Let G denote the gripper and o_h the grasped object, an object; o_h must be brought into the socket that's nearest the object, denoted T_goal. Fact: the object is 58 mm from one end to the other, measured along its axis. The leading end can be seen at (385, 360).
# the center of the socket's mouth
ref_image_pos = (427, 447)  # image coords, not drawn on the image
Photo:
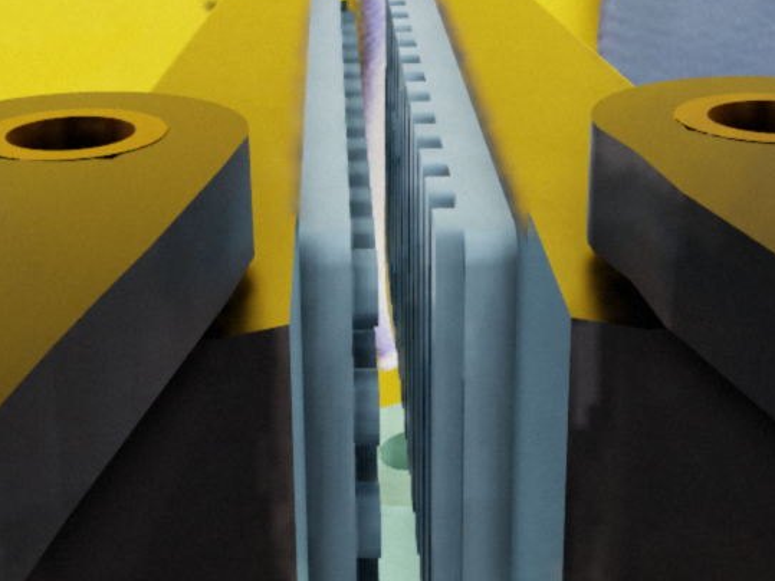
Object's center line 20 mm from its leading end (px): (375, 200)

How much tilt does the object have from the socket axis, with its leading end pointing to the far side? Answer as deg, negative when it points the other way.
26

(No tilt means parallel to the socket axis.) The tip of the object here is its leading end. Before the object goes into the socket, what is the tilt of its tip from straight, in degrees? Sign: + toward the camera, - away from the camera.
-26°
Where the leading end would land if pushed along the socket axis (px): (400, 452)

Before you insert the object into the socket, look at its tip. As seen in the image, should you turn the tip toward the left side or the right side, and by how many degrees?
The right side, 4 degrees

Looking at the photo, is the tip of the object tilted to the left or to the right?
To the left.

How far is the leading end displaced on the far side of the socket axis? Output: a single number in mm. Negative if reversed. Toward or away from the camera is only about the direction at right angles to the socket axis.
0

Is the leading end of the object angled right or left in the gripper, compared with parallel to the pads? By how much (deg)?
3 deg right
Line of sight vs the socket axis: 63 deg
